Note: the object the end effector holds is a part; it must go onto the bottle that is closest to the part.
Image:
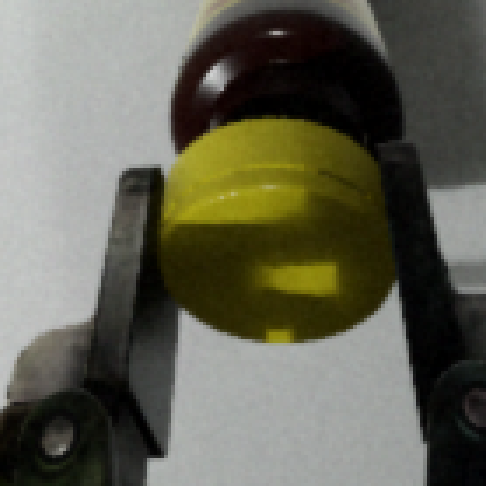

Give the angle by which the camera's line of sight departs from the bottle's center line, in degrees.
28
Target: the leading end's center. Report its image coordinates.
[276, 200]
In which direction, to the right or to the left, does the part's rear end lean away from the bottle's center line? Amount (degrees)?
0°
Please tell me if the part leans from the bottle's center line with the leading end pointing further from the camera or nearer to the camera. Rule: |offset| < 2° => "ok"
nearer
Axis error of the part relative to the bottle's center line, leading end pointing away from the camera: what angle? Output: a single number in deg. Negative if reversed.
-19
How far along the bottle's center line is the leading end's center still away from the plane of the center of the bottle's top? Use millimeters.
9 mm
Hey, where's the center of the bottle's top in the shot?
[286, 172]
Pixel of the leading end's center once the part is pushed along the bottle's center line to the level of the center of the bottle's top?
[276, 174]
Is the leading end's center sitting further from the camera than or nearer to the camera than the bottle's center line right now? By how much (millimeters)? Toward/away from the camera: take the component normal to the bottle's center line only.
0 mm
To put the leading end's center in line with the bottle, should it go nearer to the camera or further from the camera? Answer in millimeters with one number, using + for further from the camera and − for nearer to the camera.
0
